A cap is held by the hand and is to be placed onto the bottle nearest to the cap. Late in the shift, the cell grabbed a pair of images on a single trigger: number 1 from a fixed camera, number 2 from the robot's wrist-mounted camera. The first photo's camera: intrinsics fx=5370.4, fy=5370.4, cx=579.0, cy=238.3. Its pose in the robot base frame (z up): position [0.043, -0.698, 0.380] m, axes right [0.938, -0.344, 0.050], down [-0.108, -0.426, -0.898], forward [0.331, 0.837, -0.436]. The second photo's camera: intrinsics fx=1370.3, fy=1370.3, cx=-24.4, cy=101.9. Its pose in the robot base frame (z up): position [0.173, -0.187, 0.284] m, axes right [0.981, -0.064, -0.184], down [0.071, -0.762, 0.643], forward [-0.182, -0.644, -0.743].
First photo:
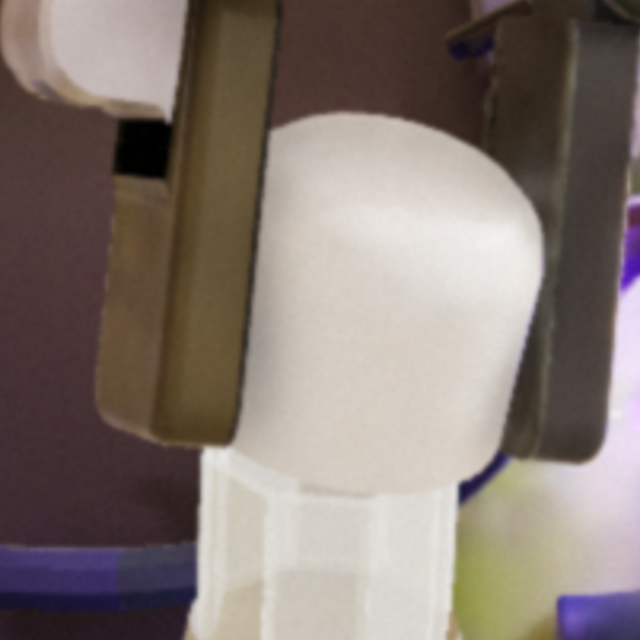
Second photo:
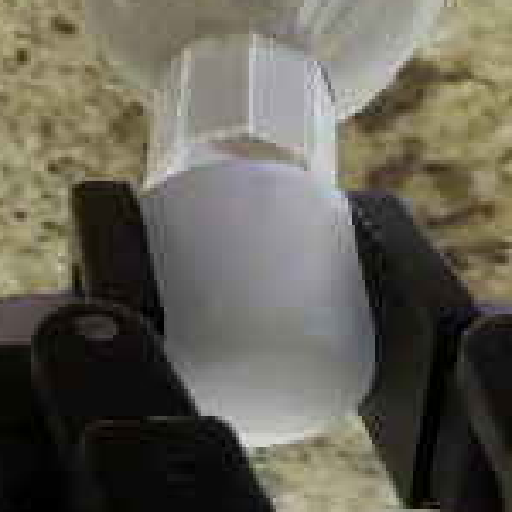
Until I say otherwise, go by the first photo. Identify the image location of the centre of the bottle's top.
(332, 443)
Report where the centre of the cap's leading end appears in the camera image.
(337, 404)
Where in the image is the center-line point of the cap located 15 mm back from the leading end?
(375, 256)
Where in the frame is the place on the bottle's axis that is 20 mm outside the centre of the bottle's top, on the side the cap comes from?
(339, 236)
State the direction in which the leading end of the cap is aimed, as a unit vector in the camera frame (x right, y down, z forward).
[-0.24, 0.85, 0.47]
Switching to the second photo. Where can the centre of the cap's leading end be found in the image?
(234, 234)
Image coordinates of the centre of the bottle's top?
(239, 195)
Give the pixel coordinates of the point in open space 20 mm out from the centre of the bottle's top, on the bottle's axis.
(231, 318)
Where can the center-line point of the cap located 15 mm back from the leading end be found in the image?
(249, 337)
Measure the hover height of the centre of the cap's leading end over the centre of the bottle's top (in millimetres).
5
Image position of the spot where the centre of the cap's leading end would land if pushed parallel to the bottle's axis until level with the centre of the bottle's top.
(235, 206)
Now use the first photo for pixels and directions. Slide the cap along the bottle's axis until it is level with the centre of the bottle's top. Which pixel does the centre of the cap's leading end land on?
(335, 453)
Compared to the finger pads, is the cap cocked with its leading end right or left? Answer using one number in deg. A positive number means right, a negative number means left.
0
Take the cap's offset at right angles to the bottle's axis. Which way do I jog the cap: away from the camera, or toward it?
away
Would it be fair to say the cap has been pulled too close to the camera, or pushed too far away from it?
pulled
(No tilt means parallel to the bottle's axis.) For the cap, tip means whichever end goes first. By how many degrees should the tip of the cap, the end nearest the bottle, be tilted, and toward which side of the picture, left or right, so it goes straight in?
11° to the right
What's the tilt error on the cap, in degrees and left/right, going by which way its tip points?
11° left
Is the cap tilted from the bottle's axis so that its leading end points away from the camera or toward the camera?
away
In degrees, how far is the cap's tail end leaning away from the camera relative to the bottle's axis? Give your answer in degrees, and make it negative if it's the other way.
-3
